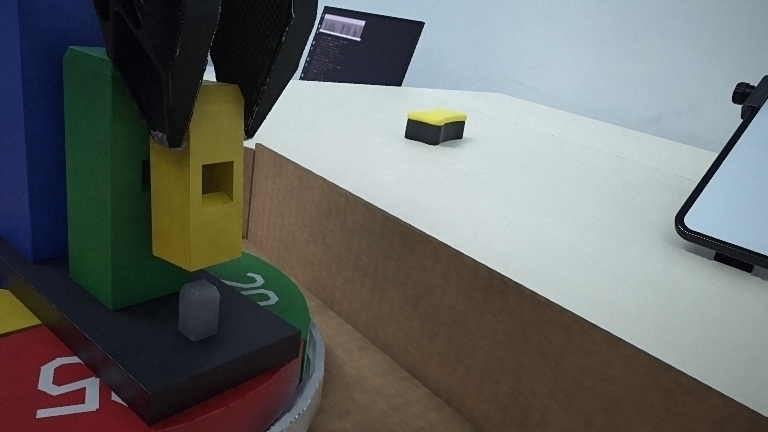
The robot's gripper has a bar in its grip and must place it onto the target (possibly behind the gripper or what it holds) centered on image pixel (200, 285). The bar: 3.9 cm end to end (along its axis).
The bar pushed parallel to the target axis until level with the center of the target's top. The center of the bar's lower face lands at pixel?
(196, 278)
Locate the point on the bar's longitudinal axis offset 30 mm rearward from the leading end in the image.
(197, 124)
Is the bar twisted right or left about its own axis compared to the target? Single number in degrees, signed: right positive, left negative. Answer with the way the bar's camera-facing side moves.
3
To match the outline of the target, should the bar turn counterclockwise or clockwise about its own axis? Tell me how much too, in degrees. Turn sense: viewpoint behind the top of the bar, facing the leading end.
clockwise, 3°
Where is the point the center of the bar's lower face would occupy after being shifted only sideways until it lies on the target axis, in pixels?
(201, 262)
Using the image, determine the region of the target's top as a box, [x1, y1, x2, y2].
[181, 277, 218, 293]
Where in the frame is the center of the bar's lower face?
(197, 256)
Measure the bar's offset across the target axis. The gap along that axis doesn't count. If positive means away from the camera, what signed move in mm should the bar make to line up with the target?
-3.1 mm
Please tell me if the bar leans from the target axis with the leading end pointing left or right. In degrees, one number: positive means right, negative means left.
3
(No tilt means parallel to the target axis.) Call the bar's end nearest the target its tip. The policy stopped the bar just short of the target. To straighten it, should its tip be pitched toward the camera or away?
Its tip should be pitched away from the camera.
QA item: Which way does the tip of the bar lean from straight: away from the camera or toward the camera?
The tip leans 4° toward the camera.
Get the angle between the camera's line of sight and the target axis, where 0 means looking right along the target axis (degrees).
63°
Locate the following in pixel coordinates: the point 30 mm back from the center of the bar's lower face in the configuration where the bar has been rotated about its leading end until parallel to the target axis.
(203, 126)
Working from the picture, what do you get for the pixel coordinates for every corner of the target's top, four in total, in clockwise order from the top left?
(181, 283), (203, 277), (218, 286), (196, 293)
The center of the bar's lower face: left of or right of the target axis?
left
